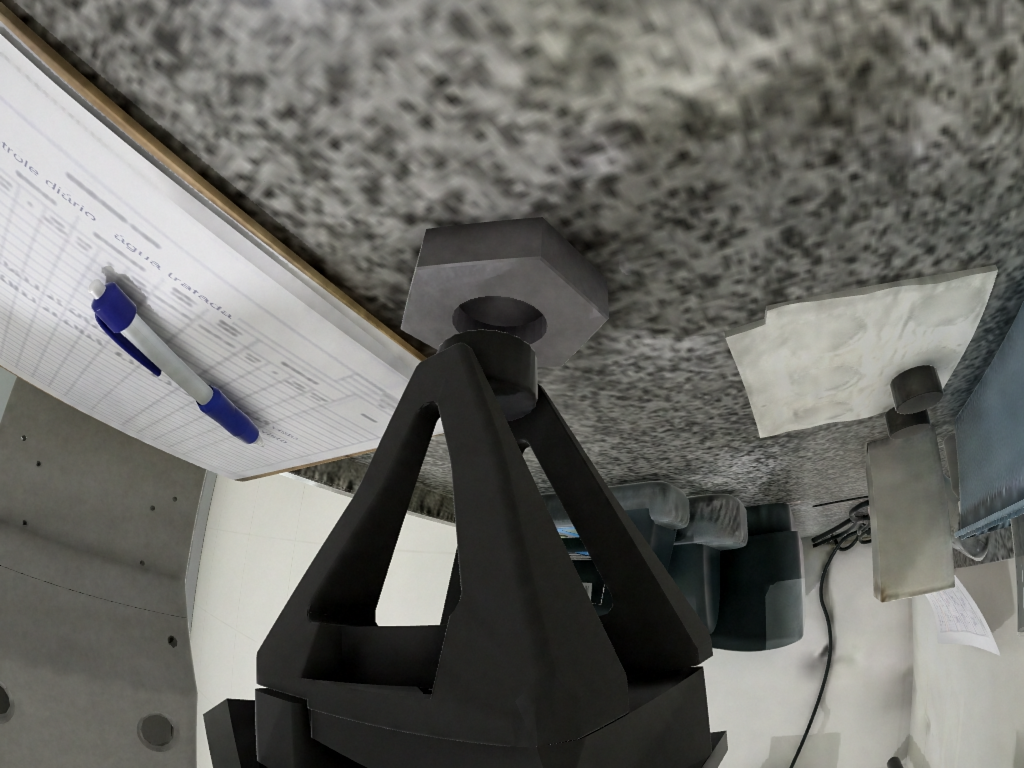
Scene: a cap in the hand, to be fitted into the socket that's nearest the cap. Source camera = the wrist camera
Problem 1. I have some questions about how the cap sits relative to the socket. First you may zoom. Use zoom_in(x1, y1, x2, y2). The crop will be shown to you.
zoom_in(370, 190, 590, 410)
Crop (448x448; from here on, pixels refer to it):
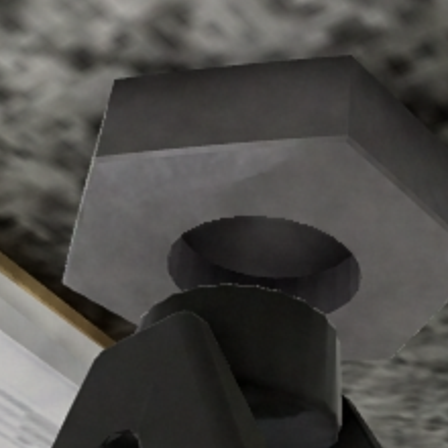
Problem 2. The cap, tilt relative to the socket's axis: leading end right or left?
Left
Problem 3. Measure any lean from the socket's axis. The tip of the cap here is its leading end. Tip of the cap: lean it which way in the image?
Right
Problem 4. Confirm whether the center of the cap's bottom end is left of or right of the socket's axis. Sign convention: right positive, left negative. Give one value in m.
-0.0025
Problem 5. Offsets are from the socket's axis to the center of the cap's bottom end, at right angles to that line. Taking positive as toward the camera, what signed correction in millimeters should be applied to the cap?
-8.1 mm
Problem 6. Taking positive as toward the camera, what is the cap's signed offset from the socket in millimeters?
+8.1 mm
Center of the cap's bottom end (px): (237, 339)
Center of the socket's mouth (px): (263, 273)
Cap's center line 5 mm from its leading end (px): (235, 374)
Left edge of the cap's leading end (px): (135, 333)
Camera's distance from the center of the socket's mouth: 13.1 cm
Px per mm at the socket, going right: 7.2
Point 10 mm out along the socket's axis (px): (257, 336)
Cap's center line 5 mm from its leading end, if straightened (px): (233, 375)
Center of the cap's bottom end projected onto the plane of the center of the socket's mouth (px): (248, 238)
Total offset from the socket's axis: 0.0085 m
